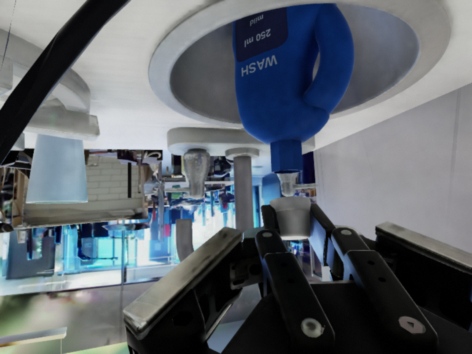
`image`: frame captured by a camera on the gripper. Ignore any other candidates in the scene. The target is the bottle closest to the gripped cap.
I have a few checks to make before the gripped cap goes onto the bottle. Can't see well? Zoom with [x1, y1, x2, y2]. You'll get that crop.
[230, 150, 330, 250]
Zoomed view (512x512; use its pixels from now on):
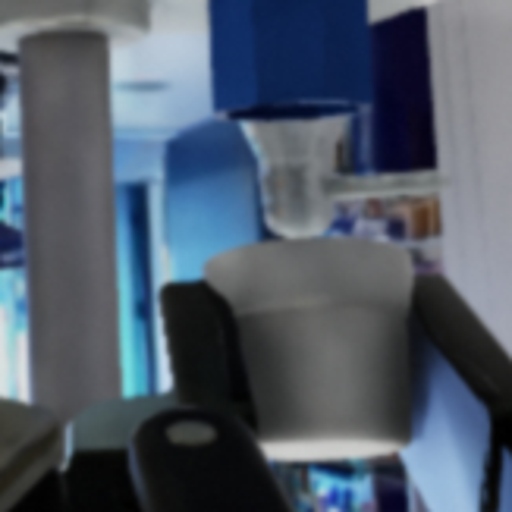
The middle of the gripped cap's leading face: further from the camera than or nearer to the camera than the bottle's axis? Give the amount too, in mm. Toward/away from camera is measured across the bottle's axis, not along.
Hard to tell from this view: somewhere between 3.0 mm nearer and 10.0 mm further. A closer look or another angle would help.
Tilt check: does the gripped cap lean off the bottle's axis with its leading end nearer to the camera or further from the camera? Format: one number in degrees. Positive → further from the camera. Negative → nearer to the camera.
13
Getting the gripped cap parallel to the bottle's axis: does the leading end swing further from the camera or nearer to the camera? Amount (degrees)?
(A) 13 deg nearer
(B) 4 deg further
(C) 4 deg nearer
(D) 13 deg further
A
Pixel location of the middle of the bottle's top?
(293, 113)
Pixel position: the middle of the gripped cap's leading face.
(304, 262)
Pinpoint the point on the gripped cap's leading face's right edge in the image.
(410, 256)
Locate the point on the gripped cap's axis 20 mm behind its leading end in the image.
(317, 425)
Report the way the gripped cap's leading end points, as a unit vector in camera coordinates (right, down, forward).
[-0.01, -0.94, 0.33]
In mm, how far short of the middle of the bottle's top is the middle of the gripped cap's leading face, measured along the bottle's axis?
18.1 mm
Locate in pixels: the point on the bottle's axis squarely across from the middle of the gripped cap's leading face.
(301, 261)
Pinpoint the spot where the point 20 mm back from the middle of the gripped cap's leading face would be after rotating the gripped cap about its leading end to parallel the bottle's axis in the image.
(314, 426)
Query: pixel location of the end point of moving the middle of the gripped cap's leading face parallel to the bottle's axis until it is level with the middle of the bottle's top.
(296, 118)
